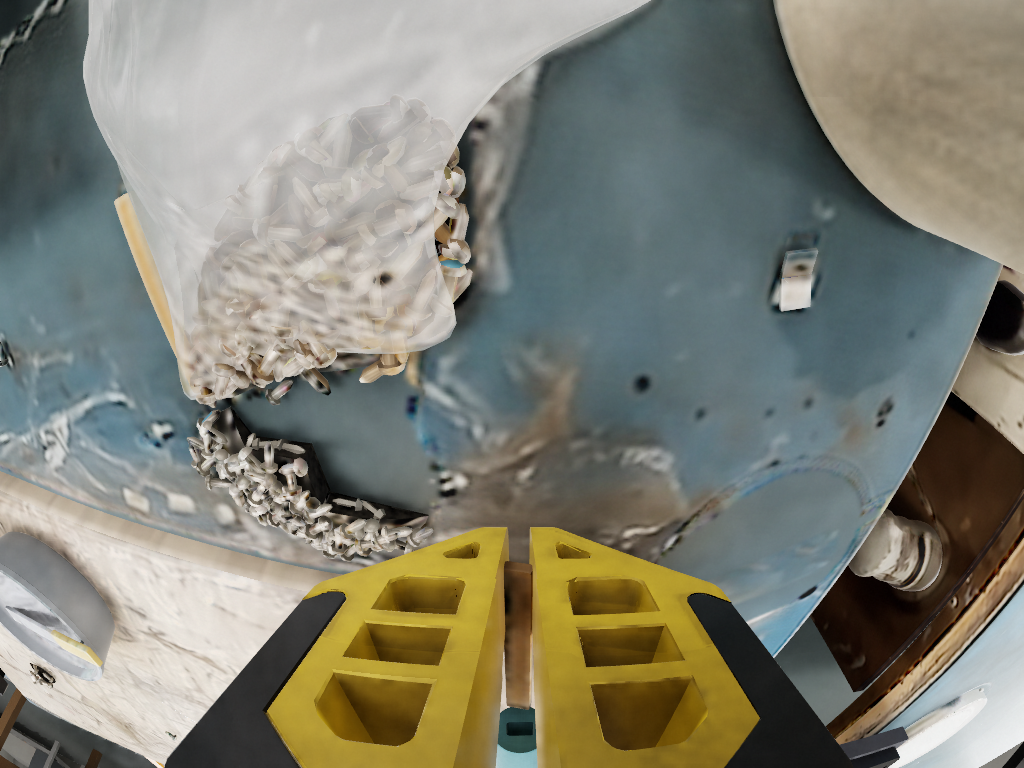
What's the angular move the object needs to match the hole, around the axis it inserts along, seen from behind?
13 degrees counterclockwise
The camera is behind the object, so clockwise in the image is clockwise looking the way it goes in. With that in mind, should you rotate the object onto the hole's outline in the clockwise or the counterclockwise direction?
Rotate it in the counterclockwise direction.
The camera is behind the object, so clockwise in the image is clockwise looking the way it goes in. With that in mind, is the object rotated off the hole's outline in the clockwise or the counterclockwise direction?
It's rotated off in the clockwise direction.
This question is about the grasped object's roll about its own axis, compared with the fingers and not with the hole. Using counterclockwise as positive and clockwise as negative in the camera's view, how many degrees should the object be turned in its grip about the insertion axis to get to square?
+12°
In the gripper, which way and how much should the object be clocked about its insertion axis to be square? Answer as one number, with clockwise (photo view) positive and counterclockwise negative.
-12°
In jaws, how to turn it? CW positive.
-12°
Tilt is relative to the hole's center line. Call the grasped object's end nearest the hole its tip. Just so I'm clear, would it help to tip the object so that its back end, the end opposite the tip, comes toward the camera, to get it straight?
Yes
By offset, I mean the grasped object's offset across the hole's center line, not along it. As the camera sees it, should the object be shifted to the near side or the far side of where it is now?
the near side
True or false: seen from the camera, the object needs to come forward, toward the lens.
True
